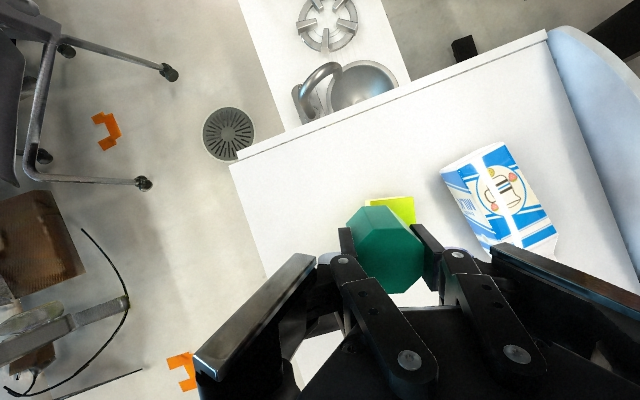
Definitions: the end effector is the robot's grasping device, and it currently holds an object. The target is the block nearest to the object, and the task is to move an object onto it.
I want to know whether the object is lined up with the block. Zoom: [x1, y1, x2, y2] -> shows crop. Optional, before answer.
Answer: [280, 170, 450, 340]
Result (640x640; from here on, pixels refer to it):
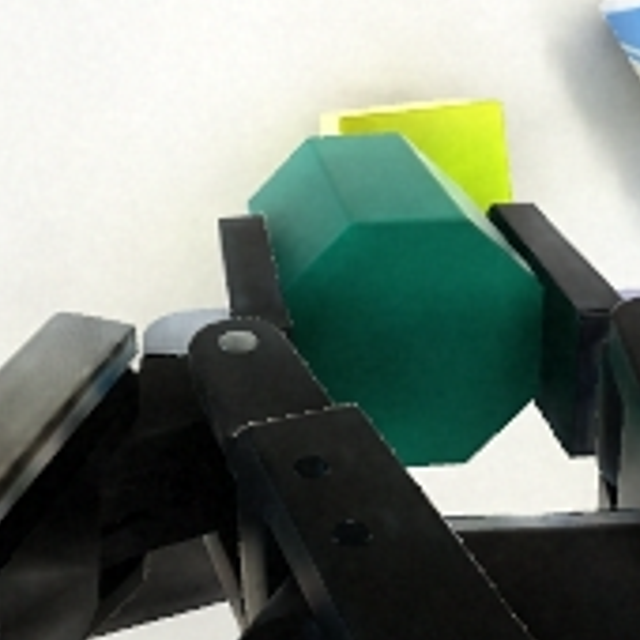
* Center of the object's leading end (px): (355, 237)
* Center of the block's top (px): (428, 187)
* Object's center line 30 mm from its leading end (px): (395, 317)
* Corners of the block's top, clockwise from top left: (336, 116), (503, 98), (520, 260), (353, 275)
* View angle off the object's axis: 25°
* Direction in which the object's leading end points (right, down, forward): [-0.01, -0.27, 0.96]
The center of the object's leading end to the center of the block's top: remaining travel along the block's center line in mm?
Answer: Hard to tell from nearly end-on: probably 3 to 24 mm. A side view would settle it.
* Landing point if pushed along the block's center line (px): (350, 229)
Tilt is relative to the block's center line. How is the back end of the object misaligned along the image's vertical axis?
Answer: Tilted down
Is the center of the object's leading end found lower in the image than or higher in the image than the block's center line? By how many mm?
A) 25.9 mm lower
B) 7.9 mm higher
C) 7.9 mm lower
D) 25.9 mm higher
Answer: C
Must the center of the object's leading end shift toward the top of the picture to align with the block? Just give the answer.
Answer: Yes
